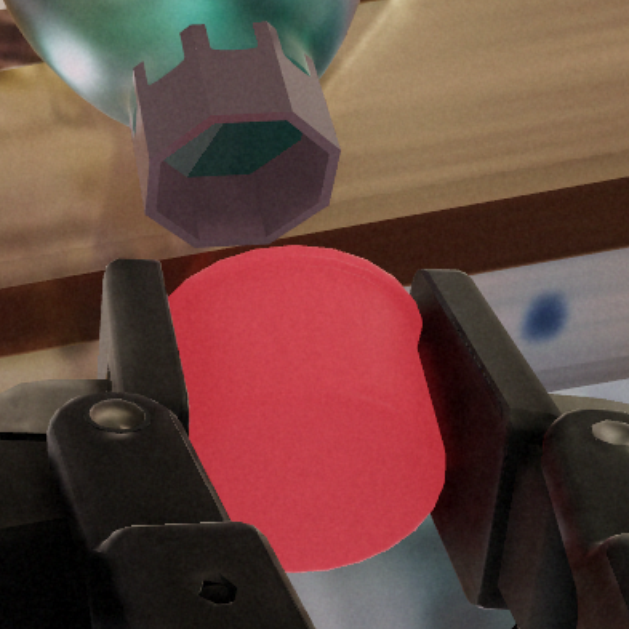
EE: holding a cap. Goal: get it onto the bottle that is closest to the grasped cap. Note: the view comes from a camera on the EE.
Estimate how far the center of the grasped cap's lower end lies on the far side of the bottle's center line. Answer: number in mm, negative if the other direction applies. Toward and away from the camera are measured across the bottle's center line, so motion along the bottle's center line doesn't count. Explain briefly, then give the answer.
Leading end at (282, 351), bottle at (240, 183)
Gap along the axis ≈ 24.0 mm
Pushed straight on, it lands at (245, 203)
Its miss has a component of 20.5 px further from the camera
Scale that way ≈ 5.27 px/mm
Offset = 20.5 / 5.27 = 3.9 mm
=> 3.9

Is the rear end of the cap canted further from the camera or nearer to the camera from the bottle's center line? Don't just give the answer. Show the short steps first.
Leading end at (282, 351)
20 mm back along its center line: (304, 482)
If it were straight, that would be at (320, 498)
The difference has a component of 16.2 px nearer to the camera
At about 4.92 px/mm, that's 16.2 / 4.92 = 3.3 mm
Its rear end leans asin(3.3 / 20) = 9° that way, so its leading end points further from the camera
=> nearer

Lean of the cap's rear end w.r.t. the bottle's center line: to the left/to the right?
left

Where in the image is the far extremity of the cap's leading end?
(305, 444)

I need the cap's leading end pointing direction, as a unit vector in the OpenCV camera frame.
[0.01, -0.60, 0.80]

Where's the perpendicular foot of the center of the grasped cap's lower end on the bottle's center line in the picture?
(278, 331)

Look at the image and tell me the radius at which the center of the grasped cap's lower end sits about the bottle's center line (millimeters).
3.9 mm
